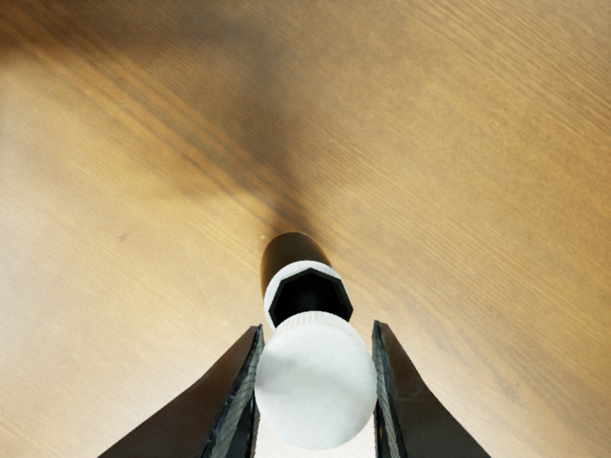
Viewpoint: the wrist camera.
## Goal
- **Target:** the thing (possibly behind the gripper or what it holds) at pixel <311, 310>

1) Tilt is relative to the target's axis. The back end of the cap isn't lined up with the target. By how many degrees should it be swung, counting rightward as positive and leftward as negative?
+5.2°

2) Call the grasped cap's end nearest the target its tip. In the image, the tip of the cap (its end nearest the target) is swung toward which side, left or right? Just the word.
right

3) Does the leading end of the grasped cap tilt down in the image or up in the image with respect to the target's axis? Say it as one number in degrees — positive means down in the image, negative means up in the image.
0.9

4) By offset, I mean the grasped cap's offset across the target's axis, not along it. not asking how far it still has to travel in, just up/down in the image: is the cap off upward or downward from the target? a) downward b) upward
a

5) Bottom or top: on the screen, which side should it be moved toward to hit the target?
top
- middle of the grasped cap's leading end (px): x=315, y=366
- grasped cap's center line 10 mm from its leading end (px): x=315, y=377
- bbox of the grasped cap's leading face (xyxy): [261, 311, 369, 422]

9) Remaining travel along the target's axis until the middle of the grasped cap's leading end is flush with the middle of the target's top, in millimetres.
Hard to tell from nearly end-on: probably 0 to 9 mm. A side view would help.
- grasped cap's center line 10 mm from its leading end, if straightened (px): x=319, y=378
